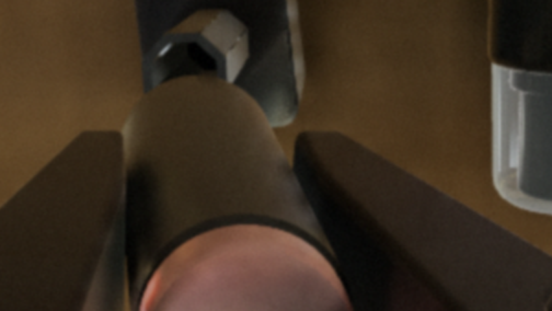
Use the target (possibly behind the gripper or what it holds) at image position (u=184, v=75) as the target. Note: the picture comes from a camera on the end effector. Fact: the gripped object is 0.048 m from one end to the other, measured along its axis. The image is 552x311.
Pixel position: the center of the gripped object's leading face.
[195, 151]

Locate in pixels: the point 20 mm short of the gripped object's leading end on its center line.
[213, 213]

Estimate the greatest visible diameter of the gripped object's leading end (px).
156

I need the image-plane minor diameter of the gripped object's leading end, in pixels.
148

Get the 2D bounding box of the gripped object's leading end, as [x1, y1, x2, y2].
[118, 75, 273, 224]

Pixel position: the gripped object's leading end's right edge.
[273, 149]

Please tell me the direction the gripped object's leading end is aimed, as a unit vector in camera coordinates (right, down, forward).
[-0.01, -0.21, 0.98]

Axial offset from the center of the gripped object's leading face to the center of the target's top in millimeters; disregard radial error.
Unclear from nearly end-on: about 30 to 47 mm. A side view would settle it.

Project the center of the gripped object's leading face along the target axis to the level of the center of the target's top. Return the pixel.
[226, 98]

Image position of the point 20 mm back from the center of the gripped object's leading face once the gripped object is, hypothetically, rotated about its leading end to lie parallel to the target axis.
[169, 195]

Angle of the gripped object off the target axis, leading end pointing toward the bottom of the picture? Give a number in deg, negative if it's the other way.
-5

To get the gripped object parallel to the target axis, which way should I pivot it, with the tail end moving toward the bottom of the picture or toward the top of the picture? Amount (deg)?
5 degrees up

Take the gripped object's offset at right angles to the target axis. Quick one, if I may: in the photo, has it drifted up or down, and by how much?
Down, 3.1 mm

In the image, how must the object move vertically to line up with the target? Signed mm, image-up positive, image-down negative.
+3.1 mm

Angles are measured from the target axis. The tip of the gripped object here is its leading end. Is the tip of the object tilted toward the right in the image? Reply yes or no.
no

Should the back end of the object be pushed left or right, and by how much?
Left, 12°
